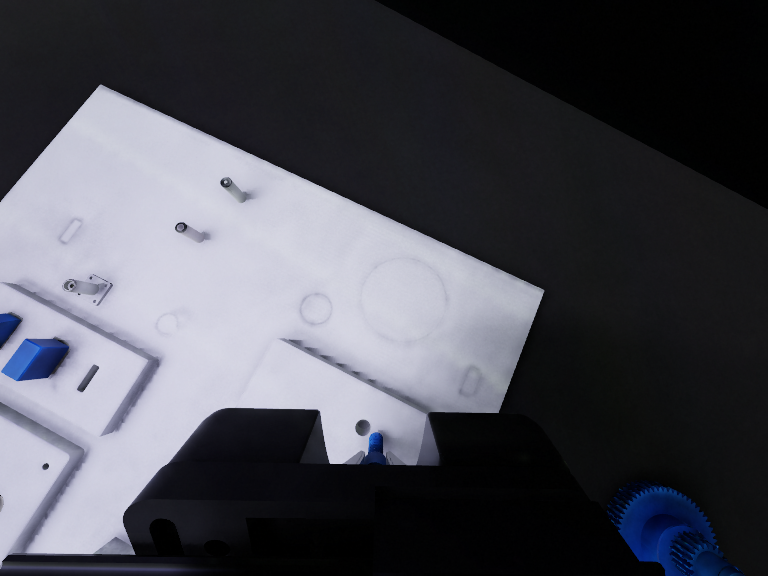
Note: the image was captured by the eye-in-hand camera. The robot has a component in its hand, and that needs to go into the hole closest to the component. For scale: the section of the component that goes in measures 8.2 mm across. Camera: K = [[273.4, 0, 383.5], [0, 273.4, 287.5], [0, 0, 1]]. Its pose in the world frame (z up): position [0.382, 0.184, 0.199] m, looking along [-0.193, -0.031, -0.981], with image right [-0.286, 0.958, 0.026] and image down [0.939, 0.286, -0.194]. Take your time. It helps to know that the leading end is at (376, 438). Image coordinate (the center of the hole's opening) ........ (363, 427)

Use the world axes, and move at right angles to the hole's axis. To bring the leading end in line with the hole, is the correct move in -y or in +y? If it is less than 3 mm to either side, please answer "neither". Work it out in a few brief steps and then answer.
Move right ≈ -8.2 mm, along [-0.21, 0.98, 0.00]
Move away from the camera ≈ -4.0 mm, along [0.98, 0.21, 0.00]
y: -8.2 × 0.98 + -4.0 × 0.21 = -8.9 mm
=> -y

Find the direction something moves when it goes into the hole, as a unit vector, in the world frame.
[0.00, 0.00, -1.00]

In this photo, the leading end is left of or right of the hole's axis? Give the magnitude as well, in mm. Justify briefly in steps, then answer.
Leading end at (376, 438), hole at (363, 427)
Gap along the axis ≈ 3.9 mm
Pushed straight in, it lands at (376, 436)
Its miss has a component of 13.6 px right
Scale that way ≈ 1.66 px/mm
Offset = 13.6 / 1.66 = 8.2 mm
=> right, 8.2 mm

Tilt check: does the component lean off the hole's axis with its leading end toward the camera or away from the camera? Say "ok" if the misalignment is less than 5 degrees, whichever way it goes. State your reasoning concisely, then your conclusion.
Leading end at (376, 438)
20 mm back along its center line: (375, 462)
If it were straight, that would be at (375, 451)
The difference has a component of 11.5 px away from the camera
At about 2.15 px/mm, that's 11.5 / 2.15 = 5.3 mm
Its rear end leans asin(5.3 / 20) = 15° that way, so its leading end points toward the camera
=> toward

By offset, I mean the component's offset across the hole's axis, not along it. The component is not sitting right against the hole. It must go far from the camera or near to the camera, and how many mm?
Near to the camera, by 4.0 mm.

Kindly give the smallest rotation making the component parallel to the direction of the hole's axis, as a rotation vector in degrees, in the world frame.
[3, -15, 0]

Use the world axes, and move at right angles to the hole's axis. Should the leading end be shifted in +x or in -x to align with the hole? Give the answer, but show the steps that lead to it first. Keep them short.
Move right ≈ -8.2 mm, along [-0.21, 0.98, 0.00]
Move away from the camera ≈ -4.0 mm, along [0.98, 0.21, 0.00]
x: -8.2 × -0.21 + -4.0 × 0.98 = -2.2 mm
=> -x
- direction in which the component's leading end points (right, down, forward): [0.00, -0.07, 1.00]
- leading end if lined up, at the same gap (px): (362, 429)
